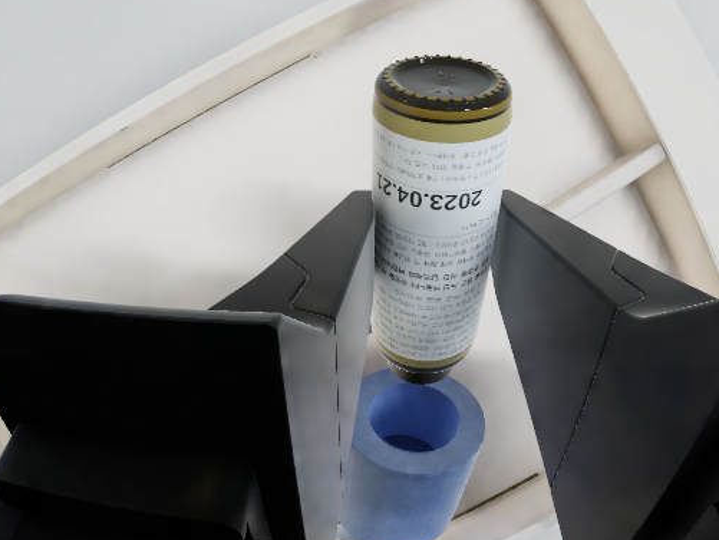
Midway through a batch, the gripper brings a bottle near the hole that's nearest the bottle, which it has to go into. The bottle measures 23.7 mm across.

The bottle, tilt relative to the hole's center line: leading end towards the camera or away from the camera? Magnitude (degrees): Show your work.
If it were straight, the bottle would be seen about 47° from end-on
It's seen about 40° from end-on
Its tail end leans 47 - 40 = 7° towards the camera, so its leading end points away from the camera
So: 7° away

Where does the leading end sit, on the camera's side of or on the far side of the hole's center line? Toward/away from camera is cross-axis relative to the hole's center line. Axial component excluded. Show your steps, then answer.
Leading end at (421, 357), hole at (414, 416)
Gap along the axis ≈ 24.4 mm
Pushed straight in, it lands at (407, 422)
Its miss has a component of 7.5 px towards the camera
Scale that way ≈ 2.8 px/mm
Offset = 7.5 / 2.8 = 2.7 mm
So: Camera's side

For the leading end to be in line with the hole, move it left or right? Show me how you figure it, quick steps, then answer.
Leading end at (421, 357), hole at (414, 416)
Gap along the axis ≈ 24.4 mm
Pushed straight in, it lands at (407, 422)
Its miss has a component of 6.0 px left
Scale that way ≈ 3.77 px/mm
Offset = 6.0 / 3.77 = 1.6 mm
So: Right

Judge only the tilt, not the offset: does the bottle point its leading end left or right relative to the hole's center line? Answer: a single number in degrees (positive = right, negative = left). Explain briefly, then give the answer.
Leading end at (421, 357)
50 mm back along its center line: (437, 178)
If it were straight, that would be at (457, 164)
The difference has a component of 17.0 px left
At about 5.38 px/mm, that's 17.0 / 5.38 = 3.2 mm
Its tail end leans asin(3.2 / 50) = 4° that way, so its leading end points right
So: 4

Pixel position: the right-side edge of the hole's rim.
(459, 424)

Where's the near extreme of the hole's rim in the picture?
(406, 451)

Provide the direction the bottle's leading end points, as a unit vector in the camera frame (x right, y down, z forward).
[0.02, 0.86, 0.52]

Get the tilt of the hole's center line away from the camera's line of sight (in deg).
41

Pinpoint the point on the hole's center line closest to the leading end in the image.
(429, 351)
